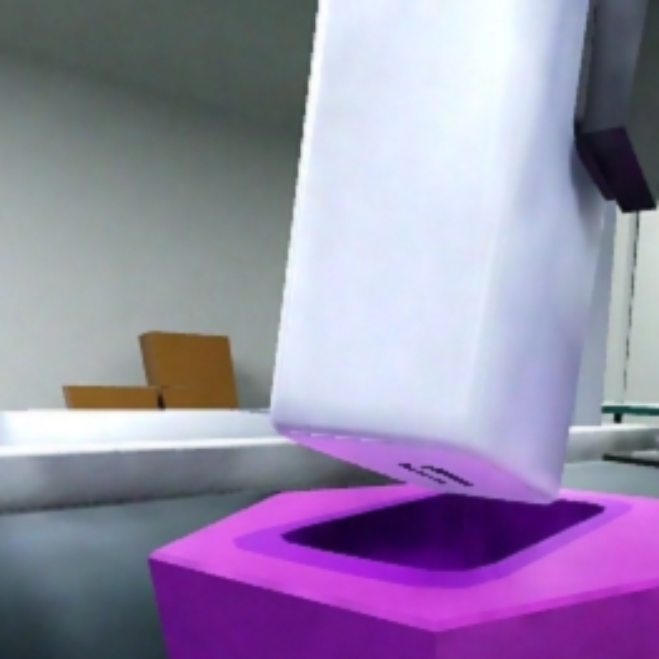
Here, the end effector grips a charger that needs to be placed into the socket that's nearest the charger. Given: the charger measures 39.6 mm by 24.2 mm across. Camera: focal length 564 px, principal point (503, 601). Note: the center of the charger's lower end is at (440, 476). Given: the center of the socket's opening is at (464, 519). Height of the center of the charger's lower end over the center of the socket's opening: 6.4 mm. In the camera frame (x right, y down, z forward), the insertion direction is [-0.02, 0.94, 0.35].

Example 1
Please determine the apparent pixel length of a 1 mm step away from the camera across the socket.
1.6
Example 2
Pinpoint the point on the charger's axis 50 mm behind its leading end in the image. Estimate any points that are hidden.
(502, 52)
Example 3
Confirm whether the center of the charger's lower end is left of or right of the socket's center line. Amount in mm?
left, 3 mm
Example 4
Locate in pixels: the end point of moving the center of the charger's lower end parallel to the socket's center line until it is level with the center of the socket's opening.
(441, 526)
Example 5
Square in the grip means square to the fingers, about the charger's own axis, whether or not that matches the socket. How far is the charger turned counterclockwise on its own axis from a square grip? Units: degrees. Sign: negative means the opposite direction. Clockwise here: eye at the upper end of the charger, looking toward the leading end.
8
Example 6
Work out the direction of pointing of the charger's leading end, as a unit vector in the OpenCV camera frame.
[-0.16, 0.98, 0.08]
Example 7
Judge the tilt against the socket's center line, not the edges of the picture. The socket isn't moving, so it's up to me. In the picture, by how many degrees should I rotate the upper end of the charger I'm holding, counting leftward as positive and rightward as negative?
9°
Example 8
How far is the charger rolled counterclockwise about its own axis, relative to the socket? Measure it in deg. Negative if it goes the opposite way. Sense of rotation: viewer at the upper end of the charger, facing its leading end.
11
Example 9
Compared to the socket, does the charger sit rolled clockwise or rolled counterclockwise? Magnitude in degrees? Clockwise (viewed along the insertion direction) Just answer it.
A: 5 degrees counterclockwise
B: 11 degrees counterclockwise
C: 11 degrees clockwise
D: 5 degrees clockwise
B
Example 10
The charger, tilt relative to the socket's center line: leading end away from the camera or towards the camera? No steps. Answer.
towards
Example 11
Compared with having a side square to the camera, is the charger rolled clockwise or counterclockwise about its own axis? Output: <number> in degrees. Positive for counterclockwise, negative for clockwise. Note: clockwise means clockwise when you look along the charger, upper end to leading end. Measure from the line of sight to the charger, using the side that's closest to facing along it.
-25
